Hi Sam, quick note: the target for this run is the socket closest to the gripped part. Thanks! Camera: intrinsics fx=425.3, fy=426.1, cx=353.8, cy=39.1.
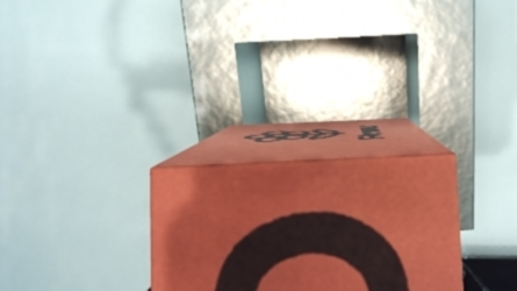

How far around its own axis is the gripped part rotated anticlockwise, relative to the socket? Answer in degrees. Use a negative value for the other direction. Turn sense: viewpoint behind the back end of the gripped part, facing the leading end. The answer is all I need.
-1.0
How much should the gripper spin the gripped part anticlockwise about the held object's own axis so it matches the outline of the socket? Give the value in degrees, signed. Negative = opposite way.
1.0
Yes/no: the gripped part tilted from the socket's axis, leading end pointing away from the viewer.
Yes
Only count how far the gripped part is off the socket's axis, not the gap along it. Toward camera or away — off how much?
21.1 mm away from the camera.
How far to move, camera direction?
21.1 mm toward the camera.
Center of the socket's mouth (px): (331, 123)
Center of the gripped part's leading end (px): (322, 210)
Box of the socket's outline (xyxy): [234, 33, 421, 205]
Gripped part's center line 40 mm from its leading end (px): (313, 282)
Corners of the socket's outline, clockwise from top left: (234, 42), (417, 33), (421, 197), (252, 205)
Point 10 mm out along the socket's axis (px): (329, 137)
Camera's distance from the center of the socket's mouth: 12.9 cm
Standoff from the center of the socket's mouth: 11.9 mm
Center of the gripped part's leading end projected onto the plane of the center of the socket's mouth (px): (325, 187)
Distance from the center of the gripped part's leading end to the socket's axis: 21.1 mm
